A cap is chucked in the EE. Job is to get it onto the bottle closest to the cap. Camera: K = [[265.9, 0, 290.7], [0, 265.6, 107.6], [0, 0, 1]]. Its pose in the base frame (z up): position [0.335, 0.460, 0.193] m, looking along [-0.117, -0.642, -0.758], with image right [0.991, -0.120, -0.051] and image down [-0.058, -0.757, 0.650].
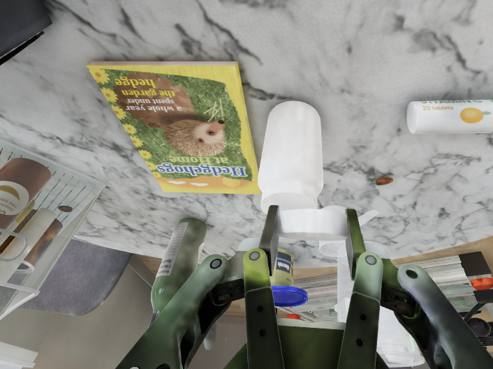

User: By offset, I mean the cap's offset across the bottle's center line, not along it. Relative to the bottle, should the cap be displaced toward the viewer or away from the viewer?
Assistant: Away from the viewer
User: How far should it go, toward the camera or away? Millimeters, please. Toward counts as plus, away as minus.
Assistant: -8.6 mm
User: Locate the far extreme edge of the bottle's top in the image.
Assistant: [289, 221]
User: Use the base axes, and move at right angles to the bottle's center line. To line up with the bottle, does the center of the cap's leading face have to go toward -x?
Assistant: yes
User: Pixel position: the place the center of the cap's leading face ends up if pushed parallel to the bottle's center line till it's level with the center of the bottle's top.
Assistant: [312, 202]
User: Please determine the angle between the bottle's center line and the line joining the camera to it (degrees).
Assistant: 61
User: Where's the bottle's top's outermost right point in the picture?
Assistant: [317, 209]
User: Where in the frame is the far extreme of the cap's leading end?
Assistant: [311, 221]
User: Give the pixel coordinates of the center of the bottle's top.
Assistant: [288, 208]
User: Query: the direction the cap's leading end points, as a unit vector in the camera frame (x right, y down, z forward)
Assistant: [0.05, -0.85, 0.52]
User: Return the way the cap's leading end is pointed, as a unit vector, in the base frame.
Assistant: [0.04, 0.31, -0.95]
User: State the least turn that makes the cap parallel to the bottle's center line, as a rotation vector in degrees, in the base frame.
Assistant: [-18, 2, 0]
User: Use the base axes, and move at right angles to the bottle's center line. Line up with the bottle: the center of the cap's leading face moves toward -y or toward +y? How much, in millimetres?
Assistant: 6.7 mm -y
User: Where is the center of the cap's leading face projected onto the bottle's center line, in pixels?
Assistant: [288, 220]
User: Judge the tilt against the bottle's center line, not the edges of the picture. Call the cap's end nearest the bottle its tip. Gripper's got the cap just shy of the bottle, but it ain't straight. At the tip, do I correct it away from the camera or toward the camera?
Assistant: Away
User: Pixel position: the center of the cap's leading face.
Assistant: [312, 215]
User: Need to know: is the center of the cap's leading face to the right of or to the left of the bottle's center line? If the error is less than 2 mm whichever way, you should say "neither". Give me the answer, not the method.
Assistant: right
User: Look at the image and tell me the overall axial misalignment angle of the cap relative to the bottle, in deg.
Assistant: 18
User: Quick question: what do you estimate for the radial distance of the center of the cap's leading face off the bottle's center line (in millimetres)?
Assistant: 18.7
